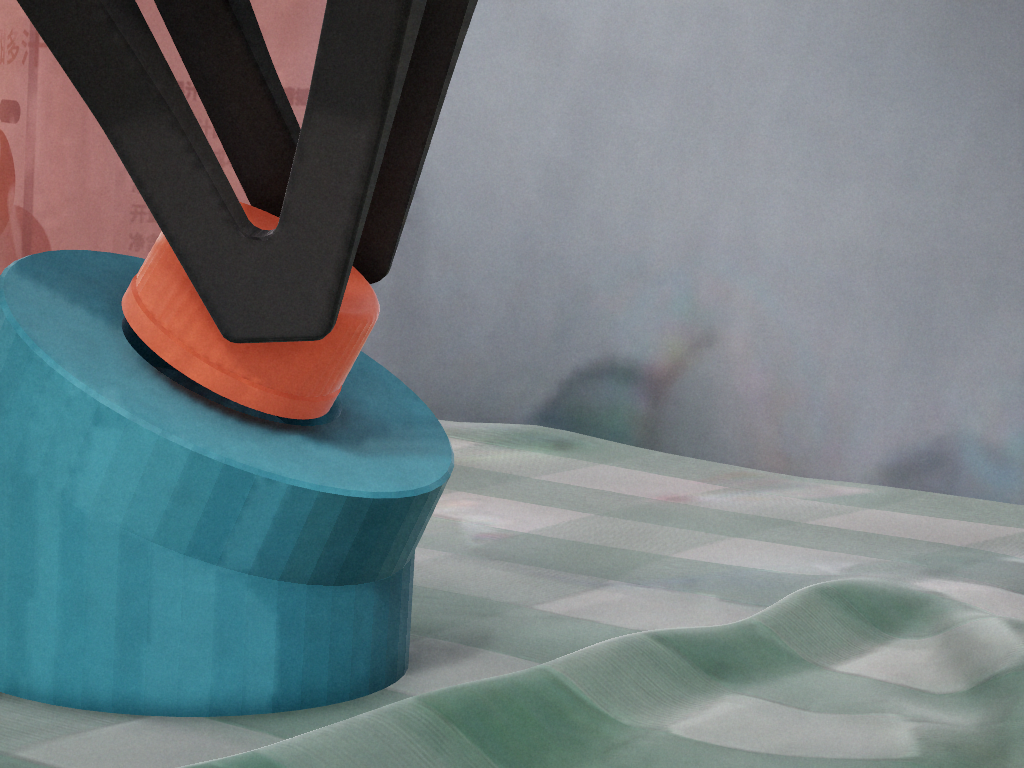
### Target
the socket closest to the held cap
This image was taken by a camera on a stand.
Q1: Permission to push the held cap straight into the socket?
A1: No. Swing the held cap's back end 5.1° left, pivoting on its leading end. Shift the held cap 0.001 m right and 0.006 m to the far side. Then push it straight in.
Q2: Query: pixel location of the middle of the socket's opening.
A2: (233,364)
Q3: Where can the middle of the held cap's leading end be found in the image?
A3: (228,351)
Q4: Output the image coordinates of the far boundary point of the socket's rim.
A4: (248,330)
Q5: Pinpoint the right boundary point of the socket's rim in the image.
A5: (341,411)
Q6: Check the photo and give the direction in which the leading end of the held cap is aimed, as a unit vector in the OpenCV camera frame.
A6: [-0.49, 0.82, 0.30]
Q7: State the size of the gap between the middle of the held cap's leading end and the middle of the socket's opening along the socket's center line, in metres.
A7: 0.004 m
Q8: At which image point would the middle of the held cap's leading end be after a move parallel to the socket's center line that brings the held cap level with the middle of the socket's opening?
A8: (218,373)
